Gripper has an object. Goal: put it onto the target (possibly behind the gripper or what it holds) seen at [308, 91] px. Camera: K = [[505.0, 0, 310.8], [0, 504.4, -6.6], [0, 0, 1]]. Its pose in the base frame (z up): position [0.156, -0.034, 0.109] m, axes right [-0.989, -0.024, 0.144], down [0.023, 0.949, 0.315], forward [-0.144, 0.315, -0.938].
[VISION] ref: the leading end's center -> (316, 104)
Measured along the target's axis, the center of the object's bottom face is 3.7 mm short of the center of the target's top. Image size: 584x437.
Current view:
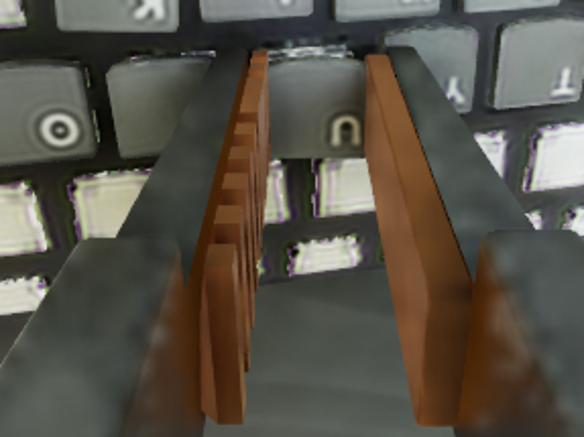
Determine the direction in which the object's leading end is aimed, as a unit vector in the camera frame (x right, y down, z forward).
[-0.01, -0.30, 0.95]
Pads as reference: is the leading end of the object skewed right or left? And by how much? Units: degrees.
Unclear from this view: somewhere between 5.0° left and 27.0° right. A closer look or another angle would help.
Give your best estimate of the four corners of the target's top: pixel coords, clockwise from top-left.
(259, 54), (354, 47), (353, 125), (264, 134)
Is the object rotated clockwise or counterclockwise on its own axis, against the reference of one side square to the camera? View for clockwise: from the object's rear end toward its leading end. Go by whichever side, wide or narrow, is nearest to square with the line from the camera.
clockwise
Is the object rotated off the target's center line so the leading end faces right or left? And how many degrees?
right, 6.9°
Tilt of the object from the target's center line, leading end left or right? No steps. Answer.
right
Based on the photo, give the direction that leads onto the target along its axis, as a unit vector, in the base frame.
[0.00, 0.00, -1.00]
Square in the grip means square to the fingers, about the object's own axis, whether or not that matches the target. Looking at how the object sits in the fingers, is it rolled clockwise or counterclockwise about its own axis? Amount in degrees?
clockwise, 1.3°
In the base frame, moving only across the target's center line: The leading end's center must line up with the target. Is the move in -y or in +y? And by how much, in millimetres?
0 mm
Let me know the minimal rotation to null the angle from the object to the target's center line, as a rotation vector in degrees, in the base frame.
[-1, -7, 0]
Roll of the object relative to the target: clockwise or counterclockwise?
clockwise
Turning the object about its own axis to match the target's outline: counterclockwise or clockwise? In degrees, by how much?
counterclockwise, 2.4°
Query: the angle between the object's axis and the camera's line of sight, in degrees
29.9°
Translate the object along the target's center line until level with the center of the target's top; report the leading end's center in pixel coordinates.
(312, 91)
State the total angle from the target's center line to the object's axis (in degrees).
7.5°
